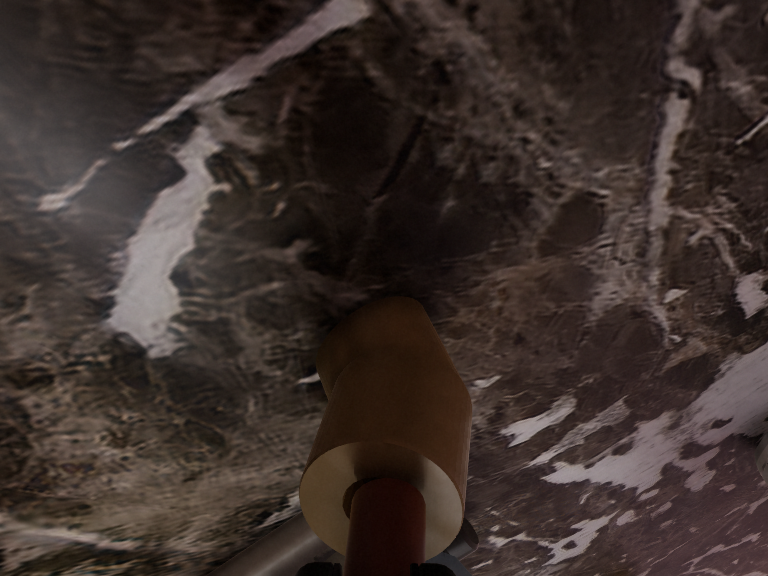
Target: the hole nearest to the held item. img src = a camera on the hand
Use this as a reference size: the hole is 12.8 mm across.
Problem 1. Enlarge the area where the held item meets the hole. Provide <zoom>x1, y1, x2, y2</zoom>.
<zoom>300, 360, 510, 570</zoom>
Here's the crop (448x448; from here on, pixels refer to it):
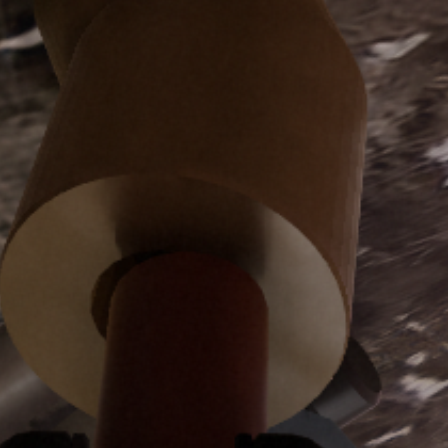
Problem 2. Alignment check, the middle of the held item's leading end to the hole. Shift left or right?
Left
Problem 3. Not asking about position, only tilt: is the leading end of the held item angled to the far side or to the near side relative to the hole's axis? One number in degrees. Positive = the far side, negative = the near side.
0
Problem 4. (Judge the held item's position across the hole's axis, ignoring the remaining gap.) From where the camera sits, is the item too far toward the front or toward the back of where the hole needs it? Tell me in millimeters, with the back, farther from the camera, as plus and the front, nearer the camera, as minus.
-4.4 mm
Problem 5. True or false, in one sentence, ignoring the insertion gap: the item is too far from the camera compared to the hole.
False, it is not too far from the camera.
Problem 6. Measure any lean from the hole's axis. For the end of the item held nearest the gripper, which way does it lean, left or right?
right
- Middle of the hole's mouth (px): (170, 313)
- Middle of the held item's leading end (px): (189, 300)
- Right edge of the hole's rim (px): (250, 331)
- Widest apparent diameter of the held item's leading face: 156 px
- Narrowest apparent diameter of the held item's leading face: 116 px
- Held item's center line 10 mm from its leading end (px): (183, 401)
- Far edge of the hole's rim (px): (158, 371)
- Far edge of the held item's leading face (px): (177, 356)
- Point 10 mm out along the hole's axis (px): (149, 409)
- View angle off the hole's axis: 44°
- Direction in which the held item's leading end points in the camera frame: [0.05, -0.48, 0.88]
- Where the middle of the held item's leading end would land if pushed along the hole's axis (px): (194, 276)
